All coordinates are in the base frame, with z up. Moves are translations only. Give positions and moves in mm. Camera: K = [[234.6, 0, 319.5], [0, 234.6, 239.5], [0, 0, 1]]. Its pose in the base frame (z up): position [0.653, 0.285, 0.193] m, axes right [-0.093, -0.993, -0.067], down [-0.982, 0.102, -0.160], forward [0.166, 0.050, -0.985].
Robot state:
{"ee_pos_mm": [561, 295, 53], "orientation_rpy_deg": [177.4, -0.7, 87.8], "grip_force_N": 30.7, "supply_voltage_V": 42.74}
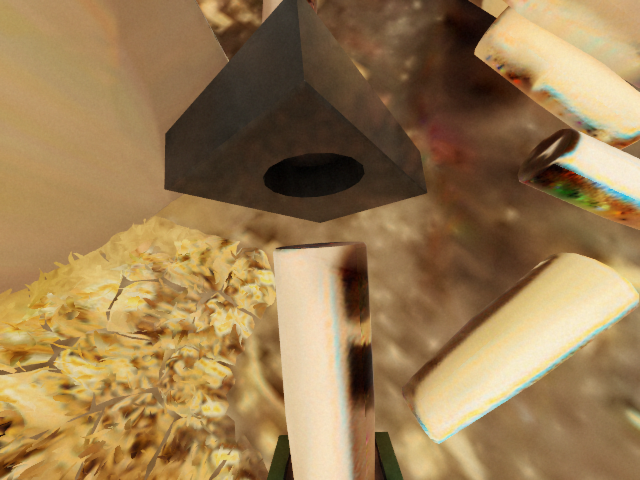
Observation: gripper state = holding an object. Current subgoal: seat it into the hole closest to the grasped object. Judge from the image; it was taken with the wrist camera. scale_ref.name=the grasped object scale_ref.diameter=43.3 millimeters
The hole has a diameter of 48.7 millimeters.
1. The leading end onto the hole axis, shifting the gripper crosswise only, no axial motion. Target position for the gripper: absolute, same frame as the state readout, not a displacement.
[561, 295, 54]
